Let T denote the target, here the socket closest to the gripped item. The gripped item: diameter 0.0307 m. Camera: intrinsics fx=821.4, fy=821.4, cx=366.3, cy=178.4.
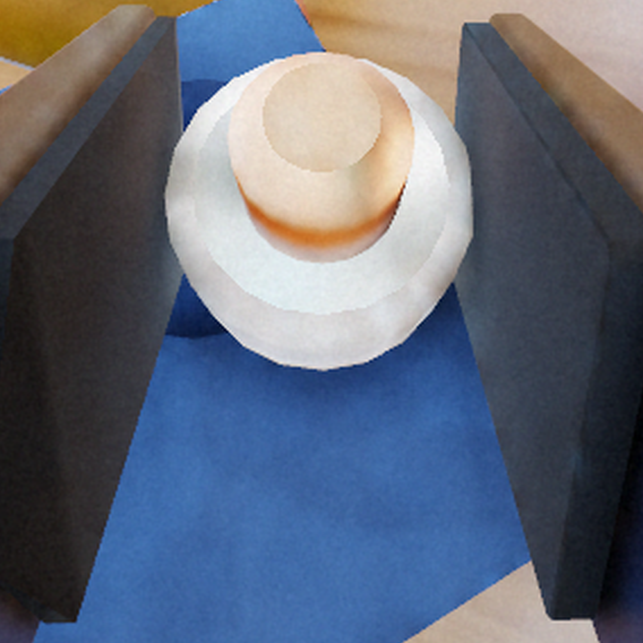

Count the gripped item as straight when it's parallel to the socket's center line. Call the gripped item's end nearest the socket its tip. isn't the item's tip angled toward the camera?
no
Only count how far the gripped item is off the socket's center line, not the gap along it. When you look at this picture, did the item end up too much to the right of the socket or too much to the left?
right
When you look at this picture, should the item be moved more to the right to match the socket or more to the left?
left
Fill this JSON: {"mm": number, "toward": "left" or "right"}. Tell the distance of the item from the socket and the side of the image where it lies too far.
{"mm": 14, "toward": "right"}
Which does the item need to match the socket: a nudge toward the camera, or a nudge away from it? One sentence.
It needs a nudge away from the camera.
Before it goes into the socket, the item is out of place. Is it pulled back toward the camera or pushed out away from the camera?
Pulled back
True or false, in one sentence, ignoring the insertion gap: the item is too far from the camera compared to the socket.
False, it is not too far from the camera.
